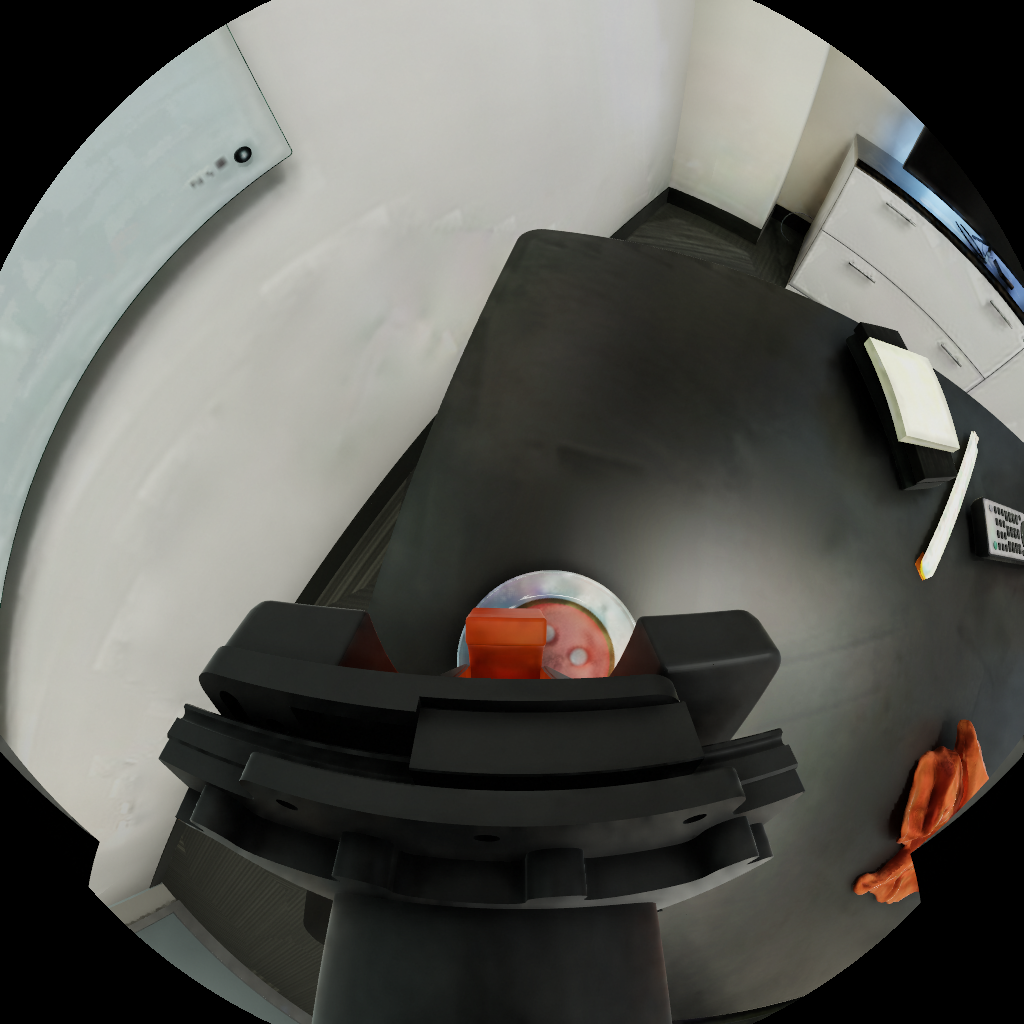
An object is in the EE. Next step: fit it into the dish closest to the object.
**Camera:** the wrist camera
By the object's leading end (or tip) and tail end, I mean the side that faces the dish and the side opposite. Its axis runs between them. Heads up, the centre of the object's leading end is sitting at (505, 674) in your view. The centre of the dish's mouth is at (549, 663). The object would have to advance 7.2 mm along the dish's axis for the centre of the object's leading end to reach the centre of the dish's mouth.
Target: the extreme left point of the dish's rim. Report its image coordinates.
(459, 662)

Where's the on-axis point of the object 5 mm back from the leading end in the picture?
(505, 677)

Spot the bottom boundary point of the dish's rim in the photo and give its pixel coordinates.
(549, 749)

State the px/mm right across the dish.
2.2

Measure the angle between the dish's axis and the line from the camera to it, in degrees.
6.9

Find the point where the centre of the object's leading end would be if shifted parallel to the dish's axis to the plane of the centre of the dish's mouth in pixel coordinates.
(507, 672)

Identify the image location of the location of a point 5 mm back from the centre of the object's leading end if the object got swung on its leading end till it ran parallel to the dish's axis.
(504, 675)

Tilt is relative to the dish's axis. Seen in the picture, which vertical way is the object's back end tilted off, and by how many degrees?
Down, 8.6°

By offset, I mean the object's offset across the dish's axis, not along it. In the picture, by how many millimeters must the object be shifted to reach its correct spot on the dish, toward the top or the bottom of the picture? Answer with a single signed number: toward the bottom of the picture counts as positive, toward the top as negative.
-3.9 mm

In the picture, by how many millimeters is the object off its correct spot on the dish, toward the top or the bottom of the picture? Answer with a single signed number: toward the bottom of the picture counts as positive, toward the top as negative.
+3.9 mm
